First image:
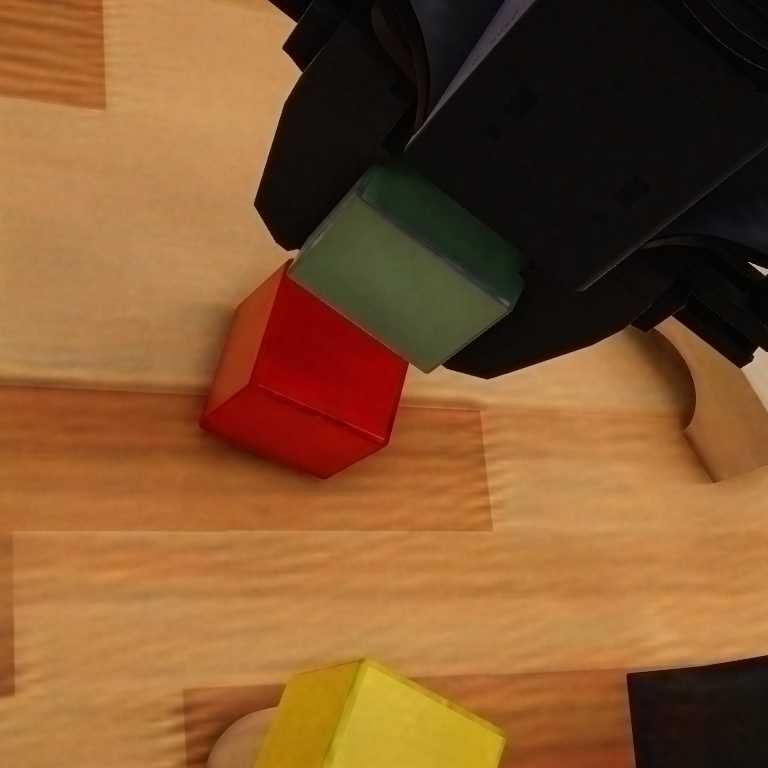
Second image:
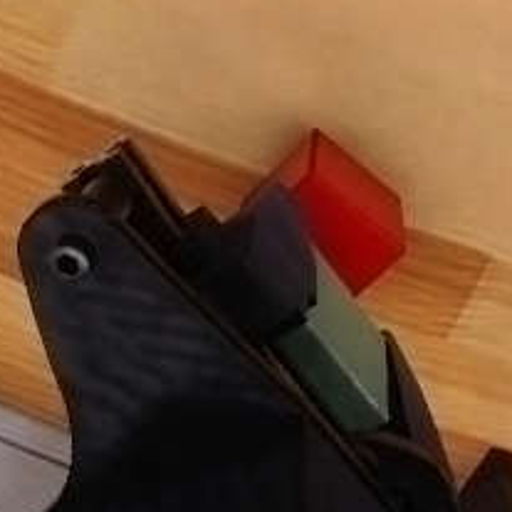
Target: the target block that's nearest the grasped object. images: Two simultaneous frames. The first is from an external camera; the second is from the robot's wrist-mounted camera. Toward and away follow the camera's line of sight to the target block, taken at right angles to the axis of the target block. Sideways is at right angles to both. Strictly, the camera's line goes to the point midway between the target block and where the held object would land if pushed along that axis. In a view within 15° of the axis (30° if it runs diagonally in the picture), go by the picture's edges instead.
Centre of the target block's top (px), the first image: [340, 350]
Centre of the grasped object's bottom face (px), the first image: [392, 263]
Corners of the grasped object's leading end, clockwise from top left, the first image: [358, 154], [492, 253], [427, 377], [282, 274]
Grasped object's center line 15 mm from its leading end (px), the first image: [432, 224]
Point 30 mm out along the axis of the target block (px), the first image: [413, 297]
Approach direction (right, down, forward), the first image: [-0.45, 0.28, 0.85]
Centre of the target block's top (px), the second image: [317, 254]
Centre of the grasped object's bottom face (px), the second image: [280, 320]
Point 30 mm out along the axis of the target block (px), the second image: [311, 326]
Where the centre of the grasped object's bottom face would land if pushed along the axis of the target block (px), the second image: [292, 233]
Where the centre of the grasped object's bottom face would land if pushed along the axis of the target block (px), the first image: [304, 331]
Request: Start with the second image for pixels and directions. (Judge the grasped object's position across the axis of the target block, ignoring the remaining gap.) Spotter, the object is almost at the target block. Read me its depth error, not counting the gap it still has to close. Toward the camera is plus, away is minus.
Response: +5.1 mm
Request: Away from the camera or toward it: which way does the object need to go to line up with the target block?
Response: away
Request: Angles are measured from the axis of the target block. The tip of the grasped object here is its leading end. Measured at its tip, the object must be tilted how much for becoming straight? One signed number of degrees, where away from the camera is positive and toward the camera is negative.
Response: -4°
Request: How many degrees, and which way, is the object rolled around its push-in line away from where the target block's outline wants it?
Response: 14° clockwise.
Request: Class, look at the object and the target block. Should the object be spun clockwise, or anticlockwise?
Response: anticlockwise
